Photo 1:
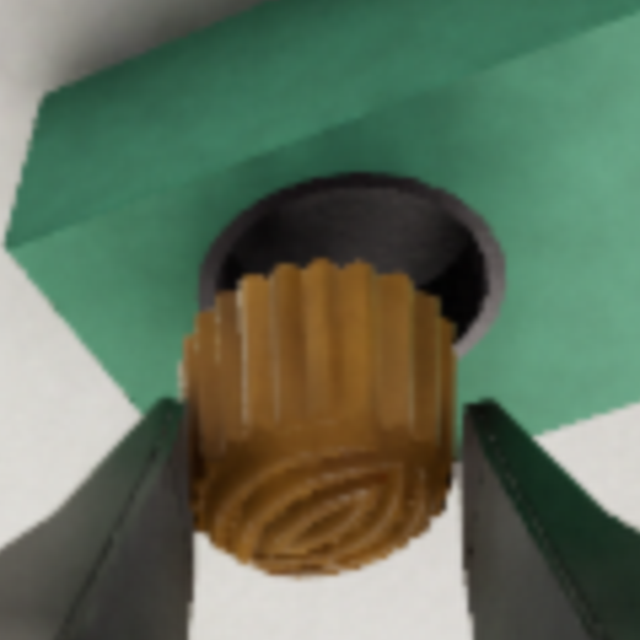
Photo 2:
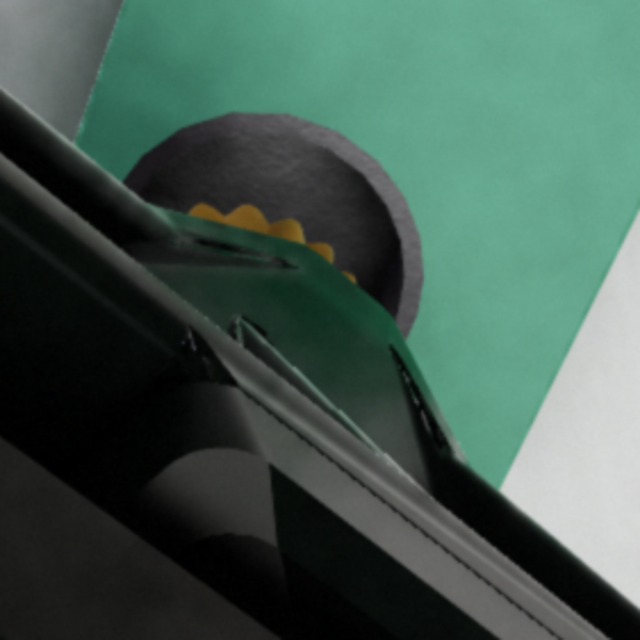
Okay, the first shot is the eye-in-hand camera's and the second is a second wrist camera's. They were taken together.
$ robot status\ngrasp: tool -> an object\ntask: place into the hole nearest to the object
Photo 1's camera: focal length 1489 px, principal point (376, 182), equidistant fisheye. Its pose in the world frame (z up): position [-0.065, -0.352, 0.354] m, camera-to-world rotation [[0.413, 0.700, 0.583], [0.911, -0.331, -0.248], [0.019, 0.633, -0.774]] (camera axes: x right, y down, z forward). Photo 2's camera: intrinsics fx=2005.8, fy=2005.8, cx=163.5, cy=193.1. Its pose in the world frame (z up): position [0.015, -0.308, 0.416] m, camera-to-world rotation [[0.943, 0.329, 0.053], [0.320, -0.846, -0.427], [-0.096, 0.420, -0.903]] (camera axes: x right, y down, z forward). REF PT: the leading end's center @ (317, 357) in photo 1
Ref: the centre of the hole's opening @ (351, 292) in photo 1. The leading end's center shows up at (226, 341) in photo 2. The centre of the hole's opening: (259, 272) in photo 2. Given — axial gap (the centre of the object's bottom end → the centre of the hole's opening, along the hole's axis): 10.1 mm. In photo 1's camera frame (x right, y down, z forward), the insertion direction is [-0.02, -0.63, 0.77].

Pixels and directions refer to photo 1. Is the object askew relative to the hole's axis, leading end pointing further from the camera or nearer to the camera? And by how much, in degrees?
0.4 degrees nearer
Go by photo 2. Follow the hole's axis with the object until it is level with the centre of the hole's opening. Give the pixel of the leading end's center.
(233, 293)
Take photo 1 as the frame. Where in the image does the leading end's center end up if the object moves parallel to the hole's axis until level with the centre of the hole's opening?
(318, 291)
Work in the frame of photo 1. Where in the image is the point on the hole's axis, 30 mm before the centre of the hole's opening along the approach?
(353, 507)
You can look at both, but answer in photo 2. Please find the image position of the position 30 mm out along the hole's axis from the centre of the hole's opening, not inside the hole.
(241, 428)
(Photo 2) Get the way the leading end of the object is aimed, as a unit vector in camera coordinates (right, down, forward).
[0.08, -0.41, 0.91]
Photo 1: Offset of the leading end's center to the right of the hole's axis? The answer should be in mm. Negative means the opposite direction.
-4
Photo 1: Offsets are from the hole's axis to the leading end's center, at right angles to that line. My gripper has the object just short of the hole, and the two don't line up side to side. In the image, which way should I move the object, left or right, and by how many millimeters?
Right, 4 mm
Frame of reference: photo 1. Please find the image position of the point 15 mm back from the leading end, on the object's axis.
(319, 467)
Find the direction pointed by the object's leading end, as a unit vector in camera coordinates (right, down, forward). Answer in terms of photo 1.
[-0.04, -0.64, 0.77]
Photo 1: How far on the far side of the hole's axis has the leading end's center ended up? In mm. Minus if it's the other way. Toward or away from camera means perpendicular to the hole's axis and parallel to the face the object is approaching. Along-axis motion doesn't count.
0
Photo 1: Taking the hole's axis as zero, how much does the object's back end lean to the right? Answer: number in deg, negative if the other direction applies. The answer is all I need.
+1.2
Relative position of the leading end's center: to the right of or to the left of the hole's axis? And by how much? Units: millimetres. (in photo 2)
2 mm left
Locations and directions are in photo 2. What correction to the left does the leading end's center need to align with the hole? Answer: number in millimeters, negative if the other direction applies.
-2
